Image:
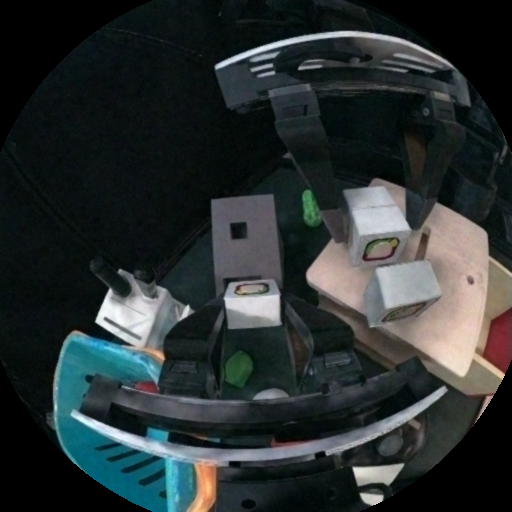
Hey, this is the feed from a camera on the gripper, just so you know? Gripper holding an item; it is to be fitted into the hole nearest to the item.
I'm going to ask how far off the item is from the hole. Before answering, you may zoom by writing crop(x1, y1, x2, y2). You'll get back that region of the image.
crop(200, 240, 300, 340)
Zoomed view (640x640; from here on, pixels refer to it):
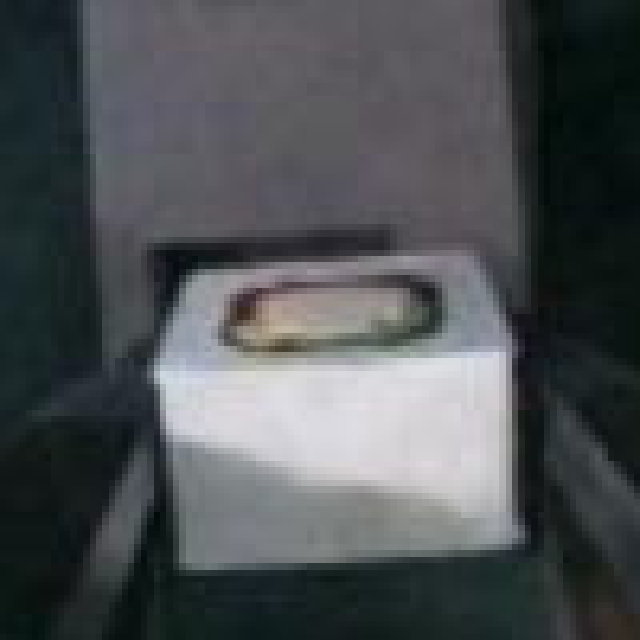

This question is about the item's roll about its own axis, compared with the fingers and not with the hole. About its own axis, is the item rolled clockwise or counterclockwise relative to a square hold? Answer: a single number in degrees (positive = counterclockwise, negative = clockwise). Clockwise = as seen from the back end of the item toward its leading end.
3

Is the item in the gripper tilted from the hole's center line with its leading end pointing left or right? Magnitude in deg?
1° left

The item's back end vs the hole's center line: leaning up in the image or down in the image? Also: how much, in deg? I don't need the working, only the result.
13° down

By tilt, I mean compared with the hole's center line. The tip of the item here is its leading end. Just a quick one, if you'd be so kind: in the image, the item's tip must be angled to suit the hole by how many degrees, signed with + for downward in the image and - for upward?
+13°

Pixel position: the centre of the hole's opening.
x=275, y=314

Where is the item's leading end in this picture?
x=336, y=343

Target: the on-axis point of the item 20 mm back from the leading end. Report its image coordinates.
x=338, y=403

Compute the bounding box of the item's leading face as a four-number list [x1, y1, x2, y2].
[188, 250, 479, 430]

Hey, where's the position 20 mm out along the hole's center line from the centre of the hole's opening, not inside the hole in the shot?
x=267, y=326

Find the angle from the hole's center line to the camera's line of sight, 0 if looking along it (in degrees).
6

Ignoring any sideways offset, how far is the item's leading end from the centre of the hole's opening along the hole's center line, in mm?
Can't tell exactly when looking along the axis: probably 27 to 47 mm. A look from the side would settle it.

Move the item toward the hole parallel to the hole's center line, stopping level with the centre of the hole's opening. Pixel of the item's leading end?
x=339, y=316
